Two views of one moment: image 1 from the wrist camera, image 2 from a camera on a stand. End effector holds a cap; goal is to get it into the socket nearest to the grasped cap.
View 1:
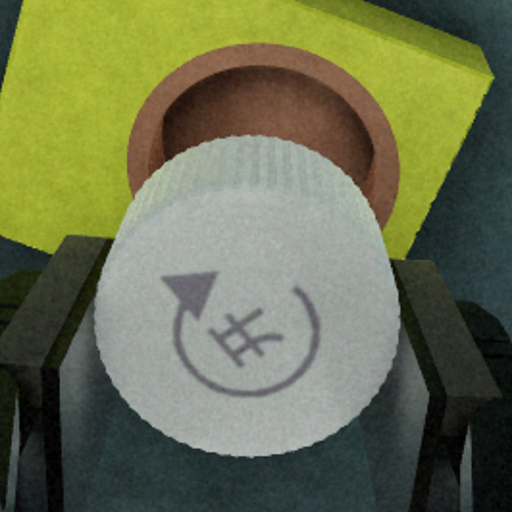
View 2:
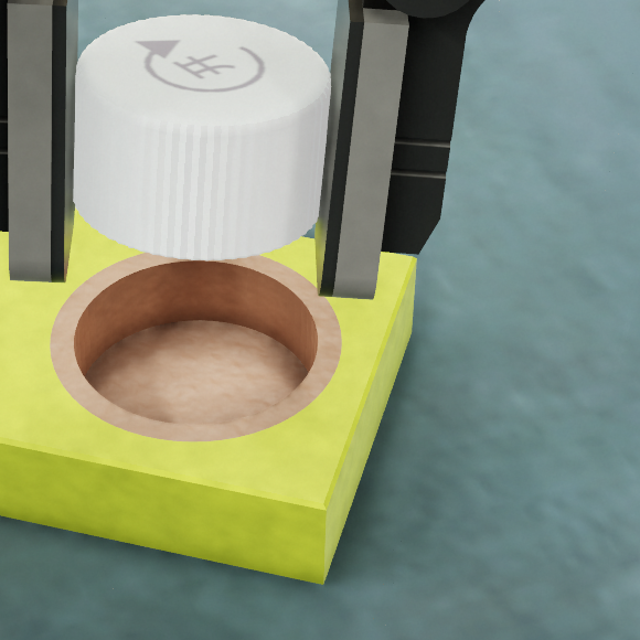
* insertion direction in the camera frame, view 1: [0.05, -0.46, 0.88]
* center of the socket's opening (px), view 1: [261, 174]
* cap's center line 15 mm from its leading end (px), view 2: [203, 90]
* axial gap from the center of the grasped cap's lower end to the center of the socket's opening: 24.1 mm
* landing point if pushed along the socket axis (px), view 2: [199, 339]
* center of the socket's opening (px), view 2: [195, 339]
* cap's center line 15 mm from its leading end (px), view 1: [247, 319]
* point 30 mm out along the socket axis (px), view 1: [240, 290]
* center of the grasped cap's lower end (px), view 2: [197, 197]
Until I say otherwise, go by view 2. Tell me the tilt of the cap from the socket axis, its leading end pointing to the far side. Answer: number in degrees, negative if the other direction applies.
-9
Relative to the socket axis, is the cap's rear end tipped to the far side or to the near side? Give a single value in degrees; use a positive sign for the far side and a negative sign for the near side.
9
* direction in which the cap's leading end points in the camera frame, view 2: [-0.05, 0.82, 0.57]
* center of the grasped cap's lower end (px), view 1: [250, 263]
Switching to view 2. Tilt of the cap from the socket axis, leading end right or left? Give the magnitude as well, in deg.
left, 4°
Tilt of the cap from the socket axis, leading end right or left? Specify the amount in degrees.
left, 4°
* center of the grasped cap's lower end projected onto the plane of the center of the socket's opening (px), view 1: [265, 174]
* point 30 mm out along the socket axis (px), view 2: [192, 160]
